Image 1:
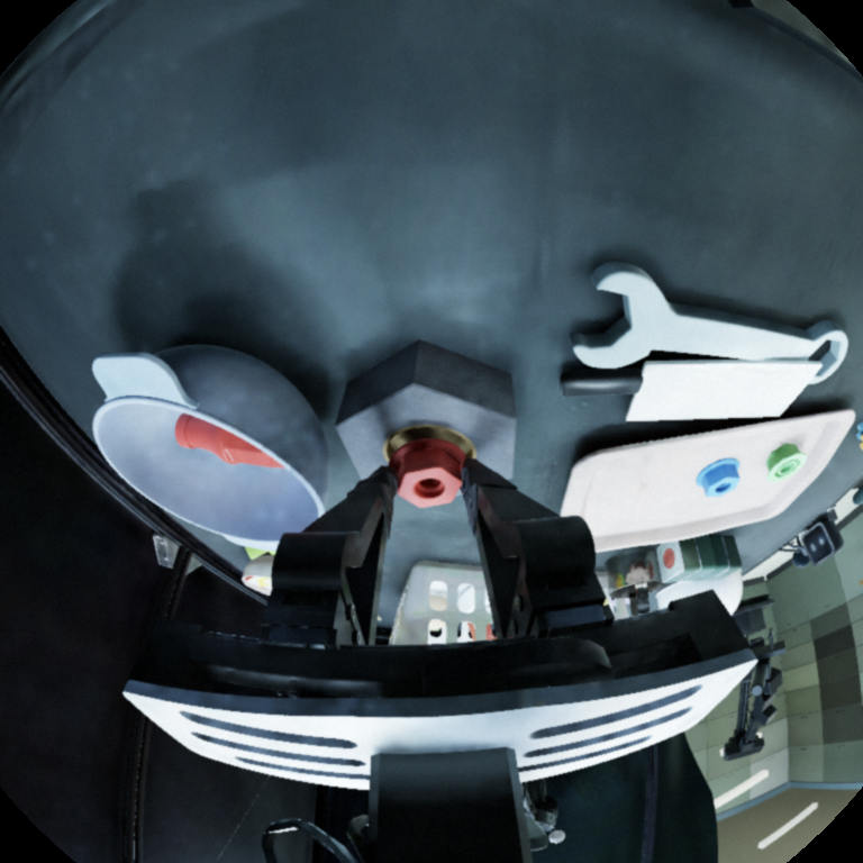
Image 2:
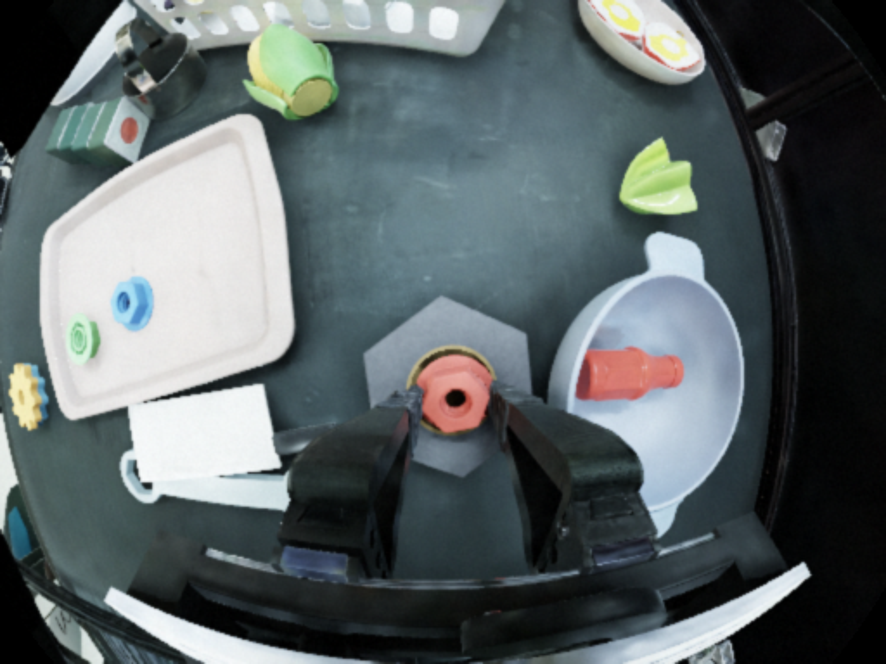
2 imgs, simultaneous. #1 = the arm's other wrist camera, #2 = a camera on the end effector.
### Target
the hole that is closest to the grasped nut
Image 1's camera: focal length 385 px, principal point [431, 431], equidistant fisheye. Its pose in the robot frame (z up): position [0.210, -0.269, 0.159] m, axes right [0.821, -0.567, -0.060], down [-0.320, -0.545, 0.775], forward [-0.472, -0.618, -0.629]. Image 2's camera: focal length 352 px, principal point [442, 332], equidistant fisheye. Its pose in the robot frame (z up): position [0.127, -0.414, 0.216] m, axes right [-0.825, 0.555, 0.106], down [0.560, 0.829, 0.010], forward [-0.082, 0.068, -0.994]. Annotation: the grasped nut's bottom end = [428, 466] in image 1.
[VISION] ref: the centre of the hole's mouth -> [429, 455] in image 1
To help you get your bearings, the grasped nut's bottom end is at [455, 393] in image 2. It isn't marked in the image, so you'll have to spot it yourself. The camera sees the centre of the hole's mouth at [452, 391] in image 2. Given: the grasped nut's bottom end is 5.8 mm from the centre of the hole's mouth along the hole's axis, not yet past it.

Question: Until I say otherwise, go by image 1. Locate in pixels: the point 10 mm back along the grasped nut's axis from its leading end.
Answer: [429, 483]

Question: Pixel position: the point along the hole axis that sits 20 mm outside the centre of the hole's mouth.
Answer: [426, 494]

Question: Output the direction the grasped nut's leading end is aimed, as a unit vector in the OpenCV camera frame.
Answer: [-0.05, -0.67, 0.74]

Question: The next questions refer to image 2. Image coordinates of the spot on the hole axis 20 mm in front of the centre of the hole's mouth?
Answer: [459, 400]

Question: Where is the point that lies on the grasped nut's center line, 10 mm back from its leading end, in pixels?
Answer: [455, 401]

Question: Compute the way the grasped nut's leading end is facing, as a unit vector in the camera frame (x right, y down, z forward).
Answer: [0.01, -0.16, 0.99]

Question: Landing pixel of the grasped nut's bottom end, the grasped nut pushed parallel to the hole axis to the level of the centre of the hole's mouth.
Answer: [453, 390]

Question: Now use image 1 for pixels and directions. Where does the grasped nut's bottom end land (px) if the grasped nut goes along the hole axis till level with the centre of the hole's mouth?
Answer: [429, 455]

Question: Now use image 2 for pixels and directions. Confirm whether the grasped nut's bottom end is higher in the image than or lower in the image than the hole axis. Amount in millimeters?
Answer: 0 mm

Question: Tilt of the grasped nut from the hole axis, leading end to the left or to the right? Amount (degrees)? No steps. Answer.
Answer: 6.5 degrees right

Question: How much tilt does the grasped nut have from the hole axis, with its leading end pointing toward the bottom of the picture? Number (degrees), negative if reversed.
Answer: -8.9

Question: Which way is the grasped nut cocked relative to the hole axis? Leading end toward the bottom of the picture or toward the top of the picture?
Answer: Up
